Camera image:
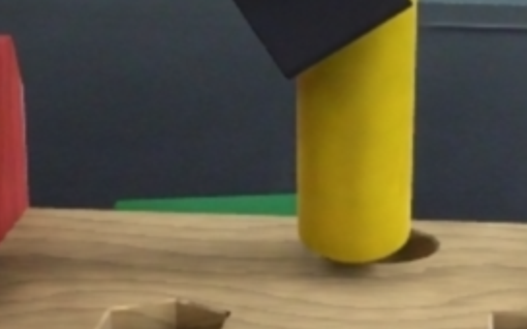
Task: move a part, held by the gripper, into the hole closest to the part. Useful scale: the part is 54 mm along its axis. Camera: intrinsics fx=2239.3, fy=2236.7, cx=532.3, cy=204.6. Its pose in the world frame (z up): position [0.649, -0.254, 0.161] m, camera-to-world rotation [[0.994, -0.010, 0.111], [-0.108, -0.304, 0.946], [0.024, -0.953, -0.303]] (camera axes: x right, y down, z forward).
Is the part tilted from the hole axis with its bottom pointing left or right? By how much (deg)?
left, 0.7 degrees
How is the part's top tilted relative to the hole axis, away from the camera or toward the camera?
toward
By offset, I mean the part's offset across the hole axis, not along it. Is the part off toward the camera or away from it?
toward
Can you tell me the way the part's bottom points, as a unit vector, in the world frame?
[0.00, 0.29, -0.96]
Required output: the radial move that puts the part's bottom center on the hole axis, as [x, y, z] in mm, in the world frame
[4.1, 7.6, 0.0]
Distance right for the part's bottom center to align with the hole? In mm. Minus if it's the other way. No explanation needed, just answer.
4
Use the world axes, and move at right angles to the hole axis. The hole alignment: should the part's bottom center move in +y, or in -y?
+y
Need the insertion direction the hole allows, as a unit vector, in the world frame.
[0.00, 0.00, -1.00]
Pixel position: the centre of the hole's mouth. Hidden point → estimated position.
(380, 244)
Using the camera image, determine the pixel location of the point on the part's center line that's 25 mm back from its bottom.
(355, 81)
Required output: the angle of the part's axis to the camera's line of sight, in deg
54.7 degrees
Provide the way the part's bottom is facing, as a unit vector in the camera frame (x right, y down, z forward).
[-0.06, 0.82, 0.56]
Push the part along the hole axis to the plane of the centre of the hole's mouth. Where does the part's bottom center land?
(353, 262)
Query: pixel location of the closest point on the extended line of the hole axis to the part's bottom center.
(380, 217)
